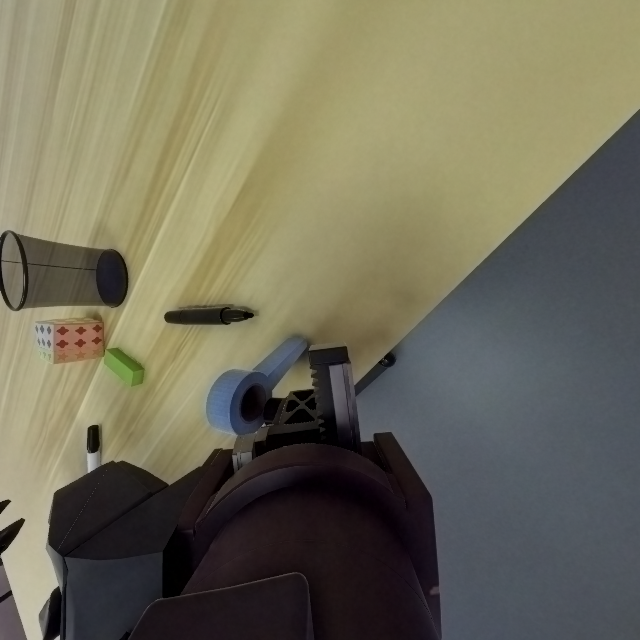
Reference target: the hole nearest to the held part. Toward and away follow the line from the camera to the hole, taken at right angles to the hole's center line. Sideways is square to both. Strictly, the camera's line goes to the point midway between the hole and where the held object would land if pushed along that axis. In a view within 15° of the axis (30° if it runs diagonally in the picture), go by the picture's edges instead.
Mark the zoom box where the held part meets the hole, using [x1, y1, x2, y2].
[210, 380, 310, 480]
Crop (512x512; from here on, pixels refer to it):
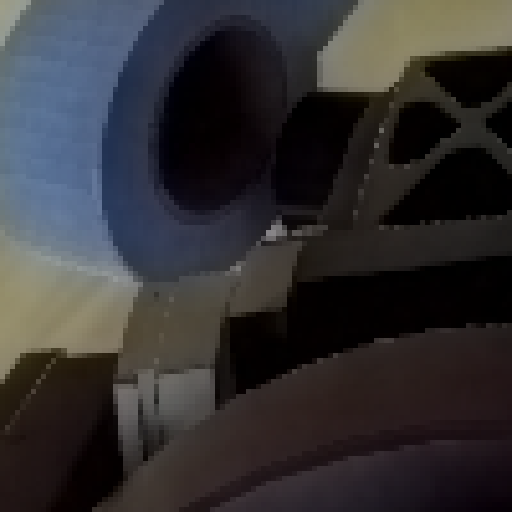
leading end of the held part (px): (310,165)
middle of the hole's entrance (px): (222,118)
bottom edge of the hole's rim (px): (196,213)
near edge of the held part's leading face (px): (271,157)
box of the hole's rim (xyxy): [157, 26, 280, 213]
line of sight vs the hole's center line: 51°
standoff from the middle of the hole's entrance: 4.1 mm
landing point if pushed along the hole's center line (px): (284,159)
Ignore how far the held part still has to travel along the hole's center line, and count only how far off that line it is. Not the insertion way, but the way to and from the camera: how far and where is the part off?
14.2 mm too far from the camera
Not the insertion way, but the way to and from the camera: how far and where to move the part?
14.2 mm closer to the camera
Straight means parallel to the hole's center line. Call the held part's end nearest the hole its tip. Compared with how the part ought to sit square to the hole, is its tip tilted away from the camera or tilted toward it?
Toward it
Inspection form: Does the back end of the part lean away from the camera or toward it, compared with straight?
The back end leans 4° away from the camera.
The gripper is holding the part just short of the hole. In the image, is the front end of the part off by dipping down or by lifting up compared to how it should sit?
down
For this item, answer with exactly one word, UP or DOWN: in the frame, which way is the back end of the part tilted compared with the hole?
UP
